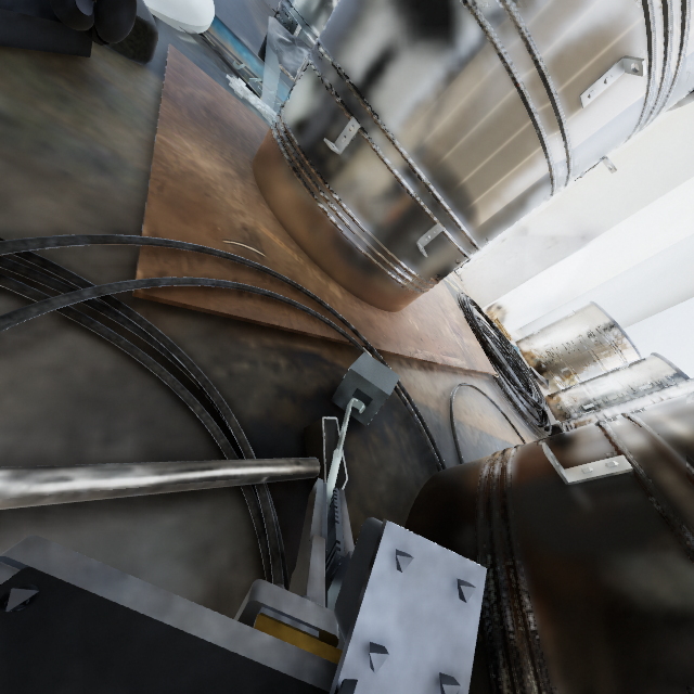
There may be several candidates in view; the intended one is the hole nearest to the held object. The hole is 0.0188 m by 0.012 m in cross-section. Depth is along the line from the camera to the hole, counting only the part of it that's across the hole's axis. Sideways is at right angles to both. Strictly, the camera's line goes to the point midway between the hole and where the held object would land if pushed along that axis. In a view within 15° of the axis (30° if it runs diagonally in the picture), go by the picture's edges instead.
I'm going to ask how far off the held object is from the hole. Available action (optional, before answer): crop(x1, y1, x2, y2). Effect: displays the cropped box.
crop(300, 350, 410, 460)
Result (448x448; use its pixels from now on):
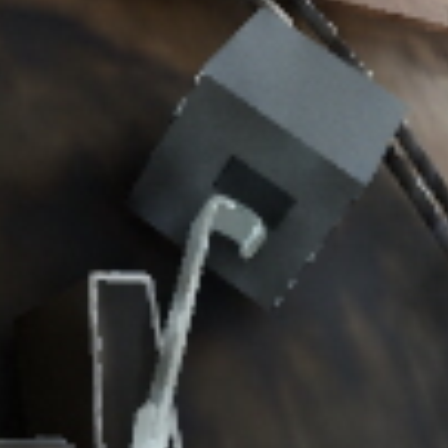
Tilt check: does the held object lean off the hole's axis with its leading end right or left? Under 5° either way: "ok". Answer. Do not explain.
Left
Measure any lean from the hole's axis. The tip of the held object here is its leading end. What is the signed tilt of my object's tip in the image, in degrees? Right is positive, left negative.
-14.7°
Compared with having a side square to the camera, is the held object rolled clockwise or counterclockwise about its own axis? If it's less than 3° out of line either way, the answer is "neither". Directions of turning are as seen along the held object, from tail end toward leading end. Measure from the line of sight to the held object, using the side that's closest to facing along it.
Clockwise
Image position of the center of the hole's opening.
(253,193)
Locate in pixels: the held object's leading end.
(231,215)
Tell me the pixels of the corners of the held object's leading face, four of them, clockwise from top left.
(216,191), (263,215), (246,239), (200,216)
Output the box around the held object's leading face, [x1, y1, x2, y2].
[200, 191, 263, 239]
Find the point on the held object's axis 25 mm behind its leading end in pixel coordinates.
(216,289)
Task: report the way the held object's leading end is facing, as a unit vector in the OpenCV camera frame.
[0.16, -0.43, 0.89]
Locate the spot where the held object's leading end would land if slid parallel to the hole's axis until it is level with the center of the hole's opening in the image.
(252,186)
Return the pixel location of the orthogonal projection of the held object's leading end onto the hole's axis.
(232,222)
